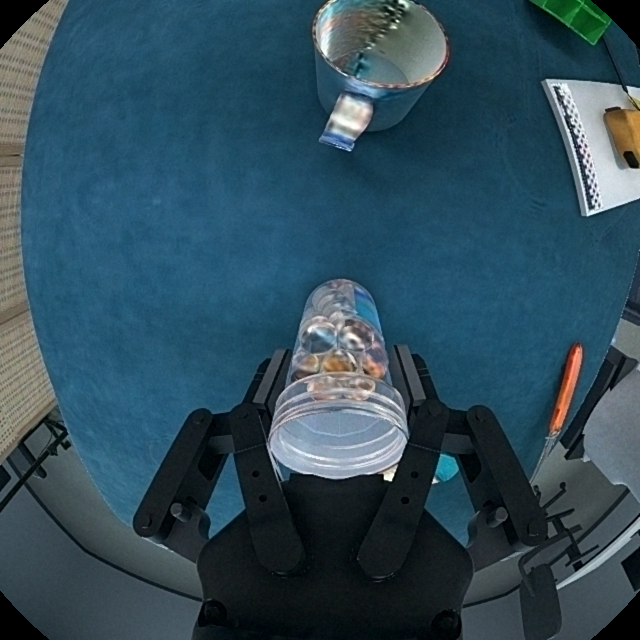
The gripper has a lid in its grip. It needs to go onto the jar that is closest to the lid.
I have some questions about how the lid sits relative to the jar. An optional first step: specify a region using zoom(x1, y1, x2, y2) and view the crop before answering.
zoom(220, 290, 450, 520)
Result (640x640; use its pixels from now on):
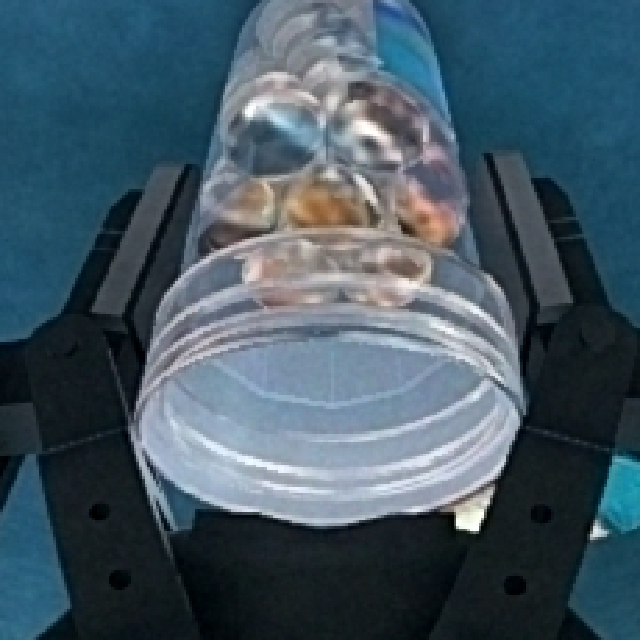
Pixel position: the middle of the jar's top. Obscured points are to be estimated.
[330, 297]
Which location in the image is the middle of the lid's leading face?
[334, 349]
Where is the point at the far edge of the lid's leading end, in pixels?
[336, 436]
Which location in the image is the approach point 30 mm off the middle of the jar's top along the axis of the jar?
[333, 435]
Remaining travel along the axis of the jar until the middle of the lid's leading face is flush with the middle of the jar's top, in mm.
7.1 mm
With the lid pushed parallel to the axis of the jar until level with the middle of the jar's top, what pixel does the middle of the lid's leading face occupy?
[333, 320]
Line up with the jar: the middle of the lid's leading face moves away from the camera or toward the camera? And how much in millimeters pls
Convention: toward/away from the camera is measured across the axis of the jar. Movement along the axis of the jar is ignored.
Toward, 4.7 mm
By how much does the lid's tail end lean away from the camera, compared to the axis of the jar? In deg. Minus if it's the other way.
14
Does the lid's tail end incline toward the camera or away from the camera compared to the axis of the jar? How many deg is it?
Away, 14 deg
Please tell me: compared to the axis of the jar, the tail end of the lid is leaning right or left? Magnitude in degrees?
Left, 1 deg
